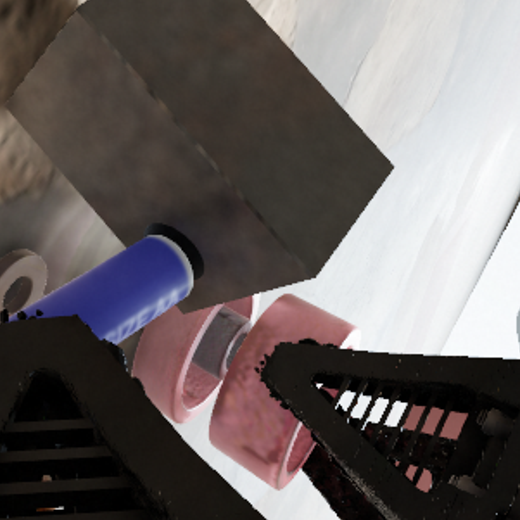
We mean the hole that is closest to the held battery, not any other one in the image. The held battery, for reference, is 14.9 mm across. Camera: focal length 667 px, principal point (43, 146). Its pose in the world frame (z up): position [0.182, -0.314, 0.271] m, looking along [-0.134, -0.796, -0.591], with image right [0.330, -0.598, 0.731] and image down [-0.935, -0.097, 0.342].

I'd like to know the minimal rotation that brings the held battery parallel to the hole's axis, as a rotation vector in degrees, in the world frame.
[6, 5, 12]

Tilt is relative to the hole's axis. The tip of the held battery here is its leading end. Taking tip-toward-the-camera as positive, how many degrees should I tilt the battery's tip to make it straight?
7.1 degrees

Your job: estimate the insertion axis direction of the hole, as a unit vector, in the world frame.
[0.66, -0.75, 0.00]

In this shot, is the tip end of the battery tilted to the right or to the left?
It's tilted to the right.

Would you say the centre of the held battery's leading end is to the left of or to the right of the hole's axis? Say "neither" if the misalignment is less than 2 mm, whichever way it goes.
neither
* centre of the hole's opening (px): (173, 252)
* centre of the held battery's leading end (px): (171, 262)
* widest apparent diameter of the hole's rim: 73 px
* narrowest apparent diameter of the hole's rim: 38 px
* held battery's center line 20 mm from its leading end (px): (105, 304)
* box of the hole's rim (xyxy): [143, 223, 204, 280]
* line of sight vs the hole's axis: 57.3 degrees
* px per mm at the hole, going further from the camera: 2.5
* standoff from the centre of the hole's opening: 2 mm
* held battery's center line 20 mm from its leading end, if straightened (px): (115, 325)
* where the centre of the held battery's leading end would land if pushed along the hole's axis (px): (178, 255)
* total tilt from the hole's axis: 13.8 degrees
